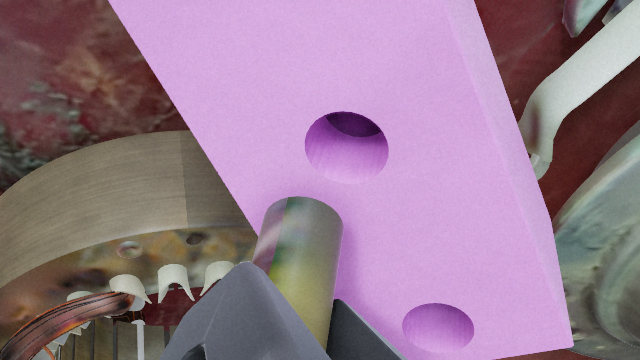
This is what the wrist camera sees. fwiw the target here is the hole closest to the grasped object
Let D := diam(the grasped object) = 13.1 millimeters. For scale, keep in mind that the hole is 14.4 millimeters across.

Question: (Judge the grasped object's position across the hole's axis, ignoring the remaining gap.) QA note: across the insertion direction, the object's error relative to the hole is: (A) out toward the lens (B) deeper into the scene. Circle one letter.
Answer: B
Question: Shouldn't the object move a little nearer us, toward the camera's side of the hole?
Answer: Yes
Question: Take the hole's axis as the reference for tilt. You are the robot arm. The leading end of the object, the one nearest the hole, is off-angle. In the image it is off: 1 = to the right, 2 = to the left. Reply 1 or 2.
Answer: 2
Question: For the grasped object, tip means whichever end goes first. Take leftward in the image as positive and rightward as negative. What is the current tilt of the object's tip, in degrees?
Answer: 4°
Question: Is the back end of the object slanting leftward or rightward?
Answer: It slants rightward.
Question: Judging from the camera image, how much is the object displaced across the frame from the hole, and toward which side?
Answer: 3.1 mm toward the left
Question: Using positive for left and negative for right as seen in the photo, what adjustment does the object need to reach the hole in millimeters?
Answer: -3.1 mm
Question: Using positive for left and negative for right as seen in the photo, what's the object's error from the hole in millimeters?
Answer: +3.1 mm
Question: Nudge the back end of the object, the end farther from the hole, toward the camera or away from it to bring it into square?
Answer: Toward the camera
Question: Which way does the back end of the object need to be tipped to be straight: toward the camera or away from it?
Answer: The back end needs to be tipped toward the camera.
